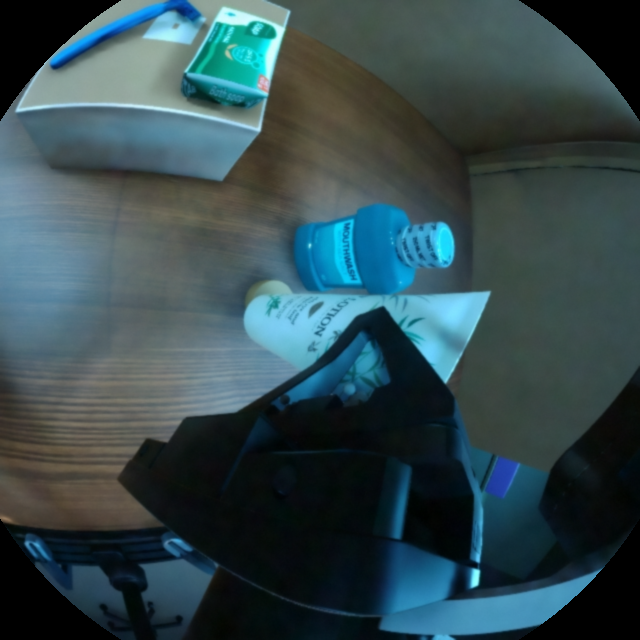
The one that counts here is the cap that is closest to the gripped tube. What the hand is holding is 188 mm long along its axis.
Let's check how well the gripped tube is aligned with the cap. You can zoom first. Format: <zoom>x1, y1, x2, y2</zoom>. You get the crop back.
<zoom>170, 220, 410, 460</zoom>
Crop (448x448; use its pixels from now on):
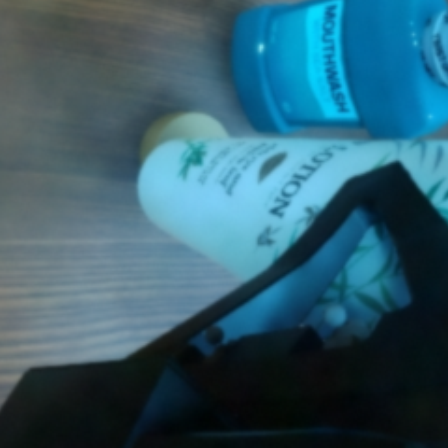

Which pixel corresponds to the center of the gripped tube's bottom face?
(182, 186)

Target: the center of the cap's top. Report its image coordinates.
(195, 156)

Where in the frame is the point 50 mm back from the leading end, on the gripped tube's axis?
(226, 194)

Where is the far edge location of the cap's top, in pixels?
(232, 164)

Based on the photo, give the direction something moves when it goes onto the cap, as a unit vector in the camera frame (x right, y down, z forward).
[-0.59, -0.11, 0.80]

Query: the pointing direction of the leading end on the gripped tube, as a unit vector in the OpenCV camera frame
[-0.54, -0.08, 0.84]

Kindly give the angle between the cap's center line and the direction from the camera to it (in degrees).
27 degrees

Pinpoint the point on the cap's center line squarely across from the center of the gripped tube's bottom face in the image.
(201, 157)

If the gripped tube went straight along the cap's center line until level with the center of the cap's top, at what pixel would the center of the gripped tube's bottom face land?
(176, 184)

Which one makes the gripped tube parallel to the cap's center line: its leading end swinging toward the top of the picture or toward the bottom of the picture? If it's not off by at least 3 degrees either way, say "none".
none

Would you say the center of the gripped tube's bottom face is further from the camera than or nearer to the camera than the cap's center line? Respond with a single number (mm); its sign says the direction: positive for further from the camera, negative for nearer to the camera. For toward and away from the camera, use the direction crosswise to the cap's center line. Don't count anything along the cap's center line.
-7.8

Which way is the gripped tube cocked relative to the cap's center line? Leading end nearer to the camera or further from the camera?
further

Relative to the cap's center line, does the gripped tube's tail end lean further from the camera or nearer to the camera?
nearer
